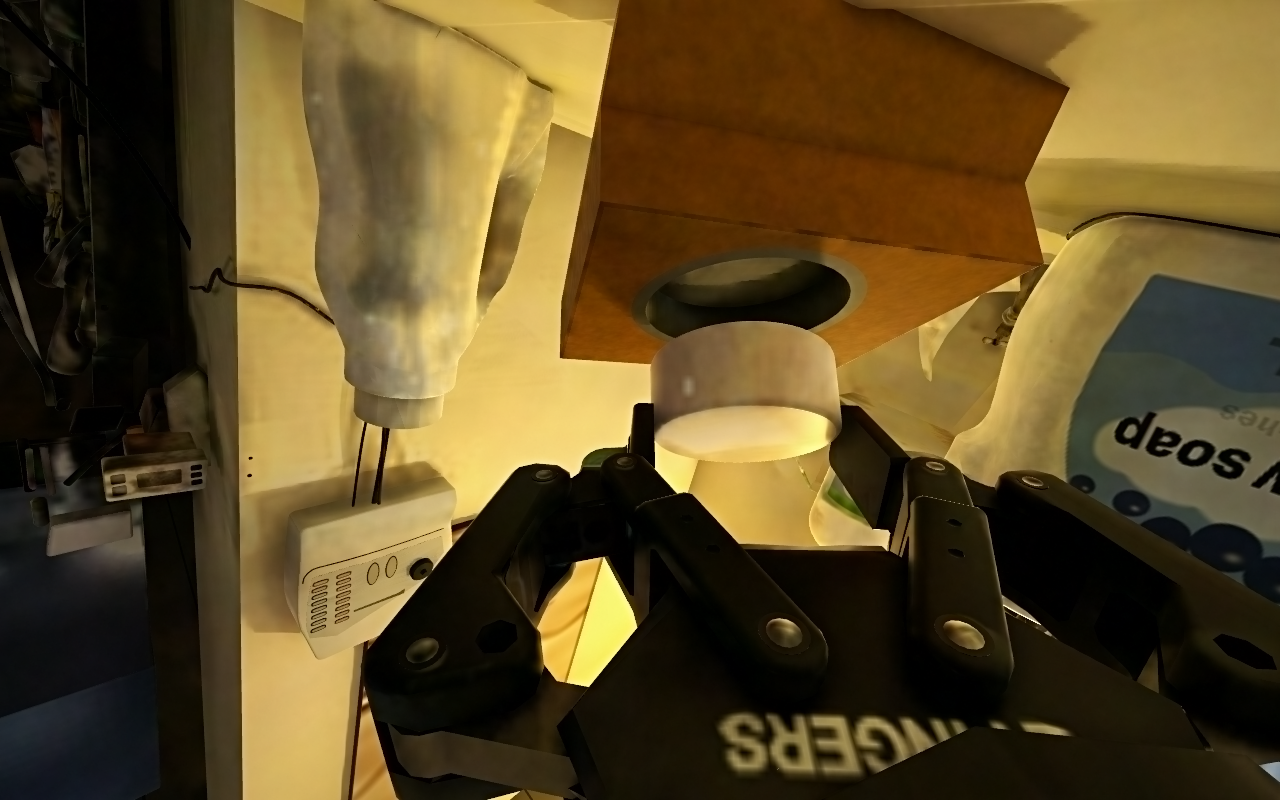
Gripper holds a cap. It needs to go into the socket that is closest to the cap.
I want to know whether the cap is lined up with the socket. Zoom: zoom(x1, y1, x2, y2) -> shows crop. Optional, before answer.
zoom(530, 160, 900, 530)
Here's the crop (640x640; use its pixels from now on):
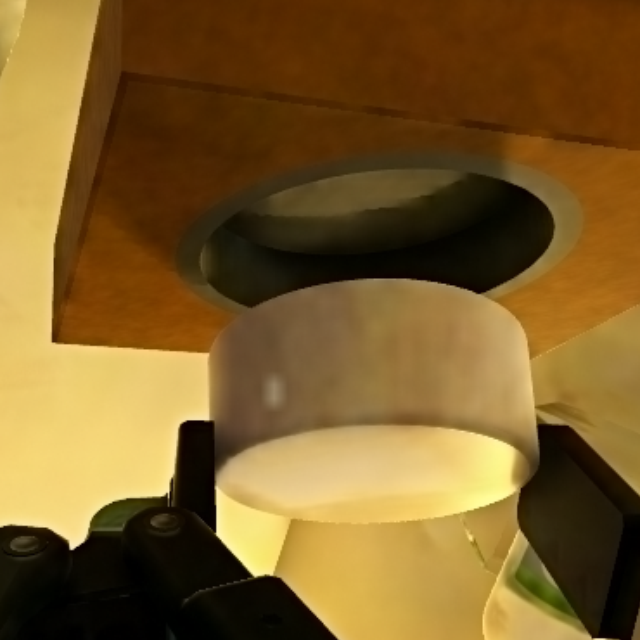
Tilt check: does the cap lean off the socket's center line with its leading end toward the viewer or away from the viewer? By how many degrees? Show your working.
Leading end at (361, 356)
20 mm back along its center line: (367, 449)
If it were straight, that would be at (368, 453)
The difference has a component of 3.1 px toward the viewer
At about 1.05 px/mm, that's 3.1 / 1.05 = 3.0 mm
Its back end leans asin(3.0 / 20) = 9° that way, so its leading end points away from the viewer
Answer: away, 9°
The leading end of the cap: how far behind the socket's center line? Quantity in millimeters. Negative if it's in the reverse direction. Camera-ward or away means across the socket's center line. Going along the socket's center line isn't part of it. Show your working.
Leading end at (361, 356), socket at (370, 258)
Gap along the axis ≈ 15.5 mm
Pushed straight in, it lands at (357, 284)
Its miss has a component of 24.3 px away from the viewer
Scale that way ≈ 2.02 px/mm
Offset = 24.3 / 2.02 = 12.0 mm
Answer: 12.0
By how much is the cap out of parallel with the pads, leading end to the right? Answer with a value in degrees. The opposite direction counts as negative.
0
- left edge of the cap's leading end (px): (211, 367)
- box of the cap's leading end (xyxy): [209, 274, 524, 415]
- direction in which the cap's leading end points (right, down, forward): [0.02, -0.92, 0.39]
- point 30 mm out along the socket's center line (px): (381, 410)
